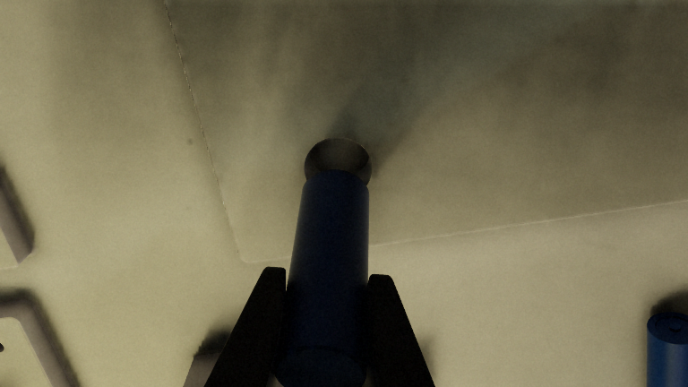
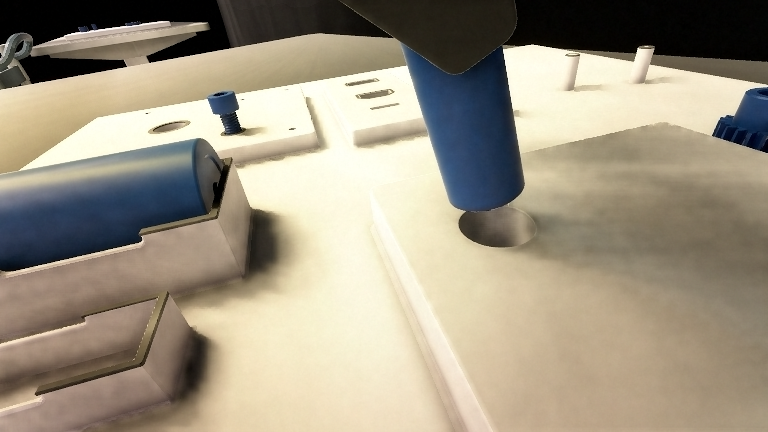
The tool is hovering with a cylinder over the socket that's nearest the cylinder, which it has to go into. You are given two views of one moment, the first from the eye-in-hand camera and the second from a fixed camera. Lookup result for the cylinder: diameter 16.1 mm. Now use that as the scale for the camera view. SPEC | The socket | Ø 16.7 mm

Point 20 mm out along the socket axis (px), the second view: [503, 141]
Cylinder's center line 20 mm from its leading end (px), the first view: [330, 255]
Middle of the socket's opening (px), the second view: [496, 223]
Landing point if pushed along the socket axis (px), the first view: [336, 179]
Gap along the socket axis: 9.0 mm
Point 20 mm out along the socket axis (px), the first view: [335, 204]
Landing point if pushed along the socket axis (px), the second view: [483, 224]
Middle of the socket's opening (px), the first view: [338, 169]
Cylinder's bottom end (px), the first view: [335, 195]
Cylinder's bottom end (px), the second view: [485, 190]
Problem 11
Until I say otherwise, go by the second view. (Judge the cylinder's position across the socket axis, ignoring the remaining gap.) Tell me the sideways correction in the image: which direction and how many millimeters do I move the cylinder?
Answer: Right, 2.9 mm
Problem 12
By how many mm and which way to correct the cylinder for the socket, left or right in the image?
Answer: 2.9 mm right
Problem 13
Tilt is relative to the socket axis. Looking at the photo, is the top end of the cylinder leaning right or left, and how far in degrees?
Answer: Left, 14°
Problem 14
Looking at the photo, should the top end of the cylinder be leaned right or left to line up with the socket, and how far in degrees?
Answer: Right, 14°
